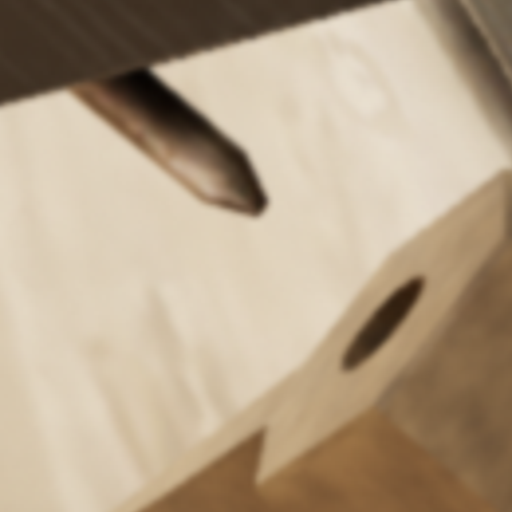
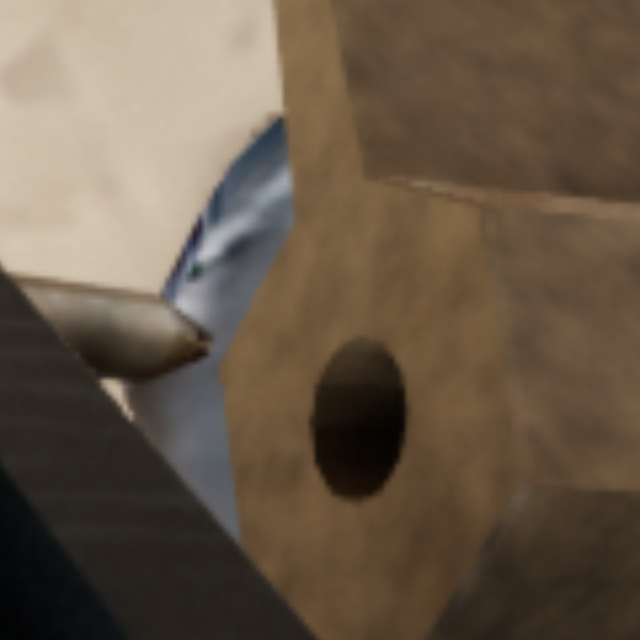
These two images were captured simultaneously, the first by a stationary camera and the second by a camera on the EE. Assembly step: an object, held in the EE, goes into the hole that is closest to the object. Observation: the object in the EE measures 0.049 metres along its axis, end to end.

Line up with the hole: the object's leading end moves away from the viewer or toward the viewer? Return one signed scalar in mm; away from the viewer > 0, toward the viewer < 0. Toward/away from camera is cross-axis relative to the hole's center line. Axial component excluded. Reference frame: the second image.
+1.7
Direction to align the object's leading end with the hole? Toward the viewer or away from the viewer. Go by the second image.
away
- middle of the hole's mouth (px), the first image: x=382, y=324
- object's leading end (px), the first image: x=263, y=210
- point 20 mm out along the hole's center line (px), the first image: x=123, y=100
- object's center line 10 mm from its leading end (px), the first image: x=132, y=100
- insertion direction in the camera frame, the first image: [0.73, 0.64, 0.25]
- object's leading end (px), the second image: x=205, y=344
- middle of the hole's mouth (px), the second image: x=358, y=419
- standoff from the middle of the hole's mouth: 9.2 mm
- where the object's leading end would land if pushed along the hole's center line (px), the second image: x=384, y=359
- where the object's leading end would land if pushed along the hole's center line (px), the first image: x=379, y=309
